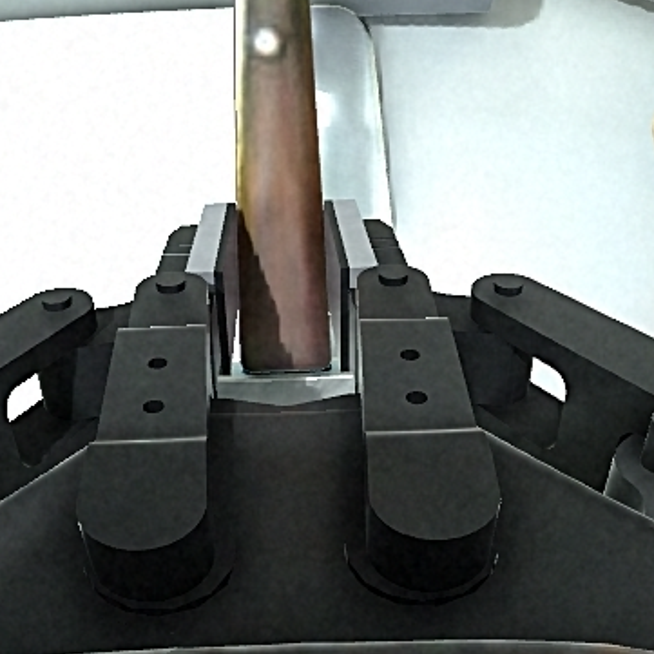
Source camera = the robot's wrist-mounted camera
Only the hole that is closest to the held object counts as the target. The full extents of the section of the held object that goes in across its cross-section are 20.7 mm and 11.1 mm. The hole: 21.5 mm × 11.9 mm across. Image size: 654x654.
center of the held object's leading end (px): x=286, y=368
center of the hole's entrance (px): x=287, y=368
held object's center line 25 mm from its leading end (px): x=282, y=261
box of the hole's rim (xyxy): [240, 361, 333, 374]
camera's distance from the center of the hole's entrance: 17.4 cm
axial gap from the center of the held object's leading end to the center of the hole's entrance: 0.001 m
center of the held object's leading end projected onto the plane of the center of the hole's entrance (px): x=286, y=374
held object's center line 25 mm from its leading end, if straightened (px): x=281, y=261
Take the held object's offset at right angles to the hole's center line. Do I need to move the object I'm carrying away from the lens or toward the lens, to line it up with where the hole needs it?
I need to move it away from the lens.
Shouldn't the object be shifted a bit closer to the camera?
No
